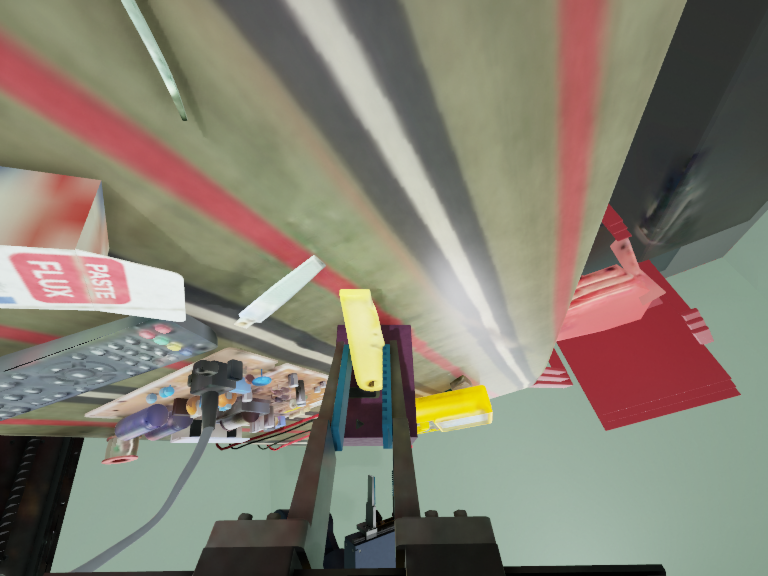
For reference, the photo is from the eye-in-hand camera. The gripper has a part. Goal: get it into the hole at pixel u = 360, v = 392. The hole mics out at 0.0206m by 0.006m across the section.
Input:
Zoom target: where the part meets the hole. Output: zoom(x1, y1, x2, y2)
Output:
zoom(320, 320, 430, 430)
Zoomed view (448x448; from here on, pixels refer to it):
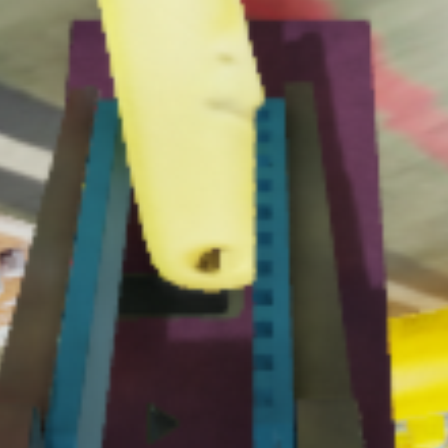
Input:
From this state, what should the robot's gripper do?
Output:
Swing the part's rear end 4° right and 12° down in the image, pivoting on its leading end. Shift the part 9 mm left and 1 mm down in the image. Then slide it straight in.
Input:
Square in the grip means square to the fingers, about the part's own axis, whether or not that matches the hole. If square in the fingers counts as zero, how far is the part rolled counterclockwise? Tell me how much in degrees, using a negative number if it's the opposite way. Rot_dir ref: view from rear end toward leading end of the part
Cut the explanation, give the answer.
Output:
+1
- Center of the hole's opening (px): (163, 295)
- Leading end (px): (218, 280)
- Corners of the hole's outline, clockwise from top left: (99, 276), (229, 276), (229, 314), (96, 315)
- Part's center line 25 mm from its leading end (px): (203, 197)
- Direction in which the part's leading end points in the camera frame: [0.06, 0.69, 0.72]
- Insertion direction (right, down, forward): [-0.02, 0.54, 0.84]
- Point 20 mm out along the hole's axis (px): (157, 260)
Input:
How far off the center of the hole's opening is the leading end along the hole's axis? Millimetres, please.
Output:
Can't tell exactly from nearly end-on: probably 0 to 21 mm. A look from the side would settle it.
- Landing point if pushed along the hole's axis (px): (218, 291)
